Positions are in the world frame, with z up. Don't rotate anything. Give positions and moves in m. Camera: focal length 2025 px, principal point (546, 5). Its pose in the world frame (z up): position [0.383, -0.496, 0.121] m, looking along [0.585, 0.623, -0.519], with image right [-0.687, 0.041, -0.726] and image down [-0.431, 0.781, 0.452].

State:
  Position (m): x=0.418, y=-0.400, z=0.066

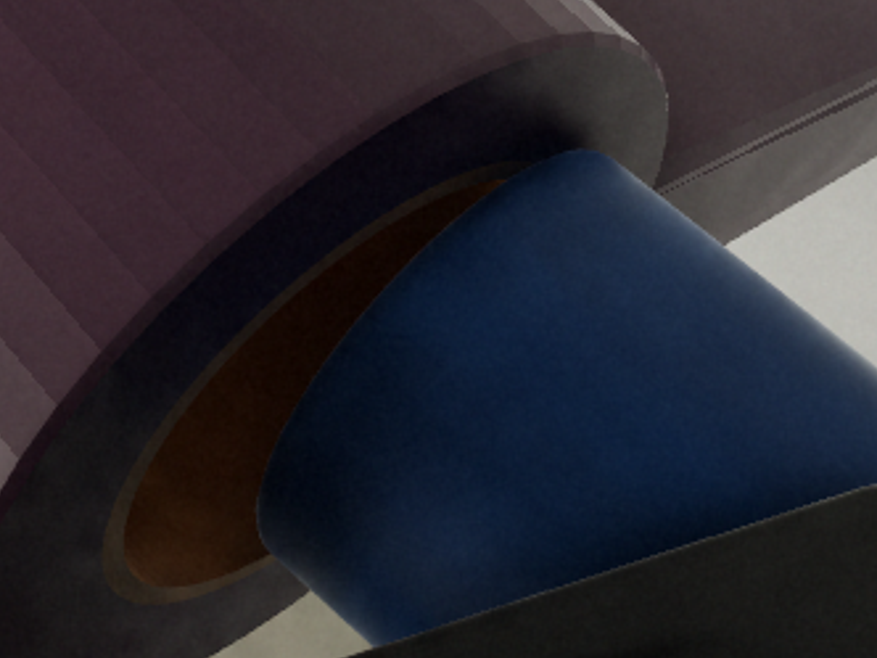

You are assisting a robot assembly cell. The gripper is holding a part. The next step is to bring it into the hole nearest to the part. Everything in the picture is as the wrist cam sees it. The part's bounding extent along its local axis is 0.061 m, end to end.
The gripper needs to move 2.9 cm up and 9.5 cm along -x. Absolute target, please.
x=0.323, y=-0.400, z=0.095
